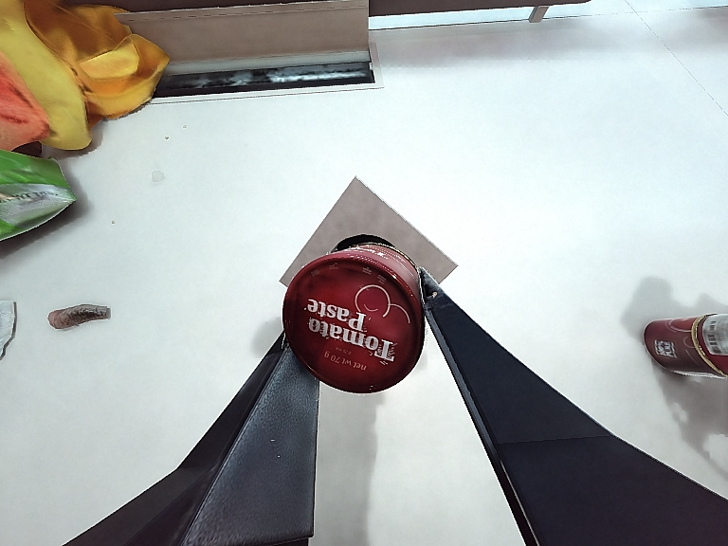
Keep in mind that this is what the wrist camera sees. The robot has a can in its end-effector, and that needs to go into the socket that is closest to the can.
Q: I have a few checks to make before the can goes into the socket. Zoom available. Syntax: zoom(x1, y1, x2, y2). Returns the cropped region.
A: zoom(280, 170, 490, 380)
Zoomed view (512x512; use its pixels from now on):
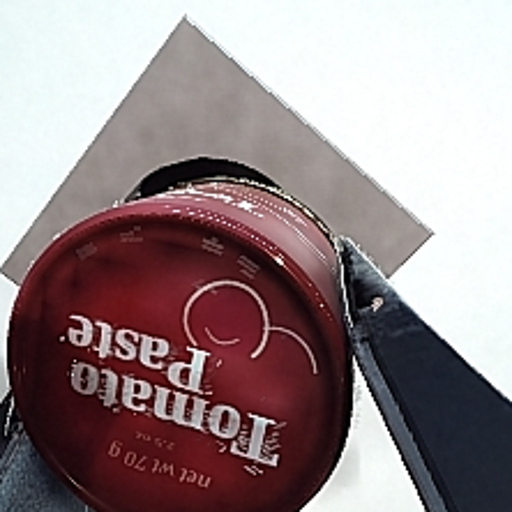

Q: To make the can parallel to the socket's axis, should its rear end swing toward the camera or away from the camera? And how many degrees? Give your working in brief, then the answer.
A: Leading end at (223, 306)
30 mm back along its center line: (180, 363)
If it were straight, that would be at (211, 383)
The difference has a component of 10.5 px toward the camera
At about 5.64 px/mm, that's 10.5 / 5.64 = 1.9 mm
Its rear end leans asin(1.9 / 30) = 4° that way, so its leading end points away from the camera
So: 4 degrees away

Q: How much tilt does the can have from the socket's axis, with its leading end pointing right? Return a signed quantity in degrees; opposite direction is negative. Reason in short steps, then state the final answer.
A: Leading end at (223, 306)
30 mm back along its center line: (180, 363)
If it were straight, that would be at (211, 383)
The difference has a component of 35.0 px left
At about 6.42 px/mm, that's 35.0 / 6.42 = 5.5 mm
Its rear end leans asin(5.5 / 30) = 11° that way, so its leading end points right
So: 11

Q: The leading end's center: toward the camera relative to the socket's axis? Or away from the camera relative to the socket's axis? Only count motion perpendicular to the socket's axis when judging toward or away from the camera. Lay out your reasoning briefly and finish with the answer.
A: Leading end at (223, 306), socket at (209, 257)
Gap along the axis ≈ 38.8 mm
Pushed straight in, it lands at (232, 251)
Its miss has a component of 10.5 px toward the camera
Scale that way ≈ 3.37 px/mm
Offset = 10.5 / 3.37 = 3.1 mm
So: toward
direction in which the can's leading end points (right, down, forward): [0.26, -0.20, 0.95]
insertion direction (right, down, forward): [0.09, -0.30, 0.95]
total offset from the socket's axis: 6.5 mm
